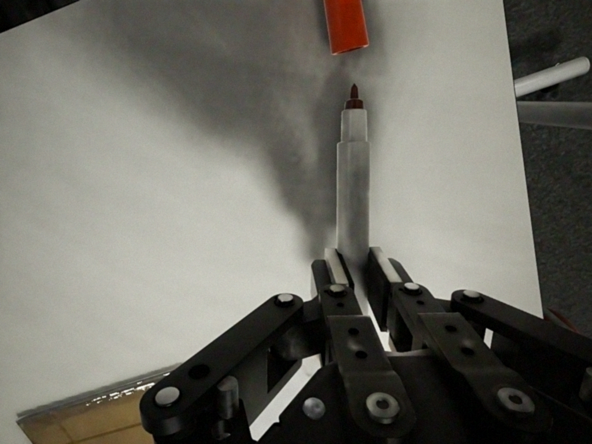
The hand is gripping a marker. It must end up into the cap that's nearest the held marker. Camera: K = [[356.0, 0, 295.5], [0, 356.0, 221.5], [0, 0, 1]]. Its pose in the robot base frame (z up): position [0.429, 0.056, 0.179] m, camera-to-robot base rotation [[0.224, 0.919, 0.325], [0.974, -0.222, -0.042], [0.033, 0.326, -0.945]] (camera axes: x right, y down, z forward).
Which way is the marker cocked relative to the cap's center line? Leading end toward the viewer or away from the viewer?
away
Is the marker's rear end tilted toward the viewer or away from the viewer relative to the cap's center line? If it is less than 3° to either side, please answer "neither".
toward
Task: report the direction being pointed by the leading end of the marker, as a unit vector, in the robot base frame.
[-0.95, 0.22, -0.22]
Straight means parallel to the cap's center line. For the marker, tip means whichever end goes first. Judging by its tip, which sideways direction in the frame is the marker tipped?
Right
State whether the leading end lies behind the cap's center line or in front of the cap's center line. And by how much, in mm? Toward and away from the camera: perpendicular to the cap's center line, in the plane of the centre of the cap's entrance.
Can't tell exactly from this view: probably between 14.0 mm in front and 10.0 mm behind. A closer look or another angle would help.
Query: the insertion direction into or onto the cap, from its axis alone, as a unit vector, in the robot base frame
[-1.00, 0.00, 0.00]
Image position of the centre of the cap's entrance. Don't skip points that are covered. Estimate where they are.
(350, 50)
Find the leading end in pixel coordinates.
(354, 82)
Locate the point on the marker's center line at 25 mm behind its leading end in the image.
(353, 140)
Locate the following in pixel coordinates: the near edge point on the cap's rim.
(350, 49)
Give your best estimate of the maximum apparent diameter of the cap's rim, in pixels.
28
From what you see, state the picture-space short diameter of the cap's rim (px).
2
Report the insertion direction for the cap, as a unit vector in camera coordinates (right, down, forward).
[-0.22, -0.92, -0.33]
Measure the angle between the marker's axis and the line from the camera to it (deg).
75
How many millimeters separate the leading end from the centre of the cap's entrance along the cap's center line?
13.5 mm
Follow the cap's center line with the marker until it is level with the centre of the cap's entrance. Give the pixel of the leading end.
(349, 50)
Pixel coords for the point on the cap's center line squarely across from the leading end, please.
(355, 82)
